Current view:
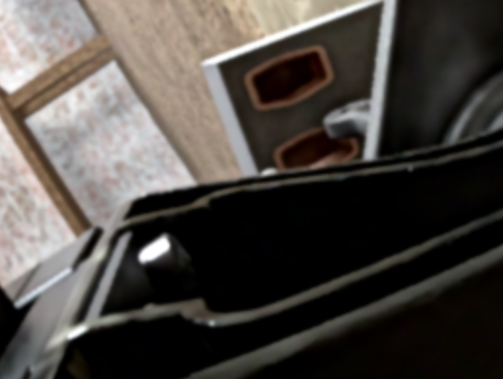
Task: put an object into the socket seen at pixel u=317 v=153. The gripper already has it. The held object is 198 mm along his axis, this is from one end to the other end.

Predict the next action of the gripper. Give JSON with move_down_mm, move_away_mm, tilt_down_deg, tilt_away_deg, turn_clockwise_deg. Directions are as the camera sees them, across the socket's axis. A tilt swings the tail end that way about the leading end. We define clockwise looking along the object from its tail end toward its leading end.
{"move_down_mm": 13.1, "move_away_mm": -2.8, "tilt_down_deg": -1, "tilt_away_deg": 3, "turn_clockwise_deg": 0}
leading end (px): [346, 116]
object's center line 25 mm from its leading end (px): [374, 120]
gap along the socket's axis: 1.15 cm
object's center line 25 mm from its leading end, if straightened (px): [378, 120]
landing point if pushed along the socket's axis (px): [333, 114]
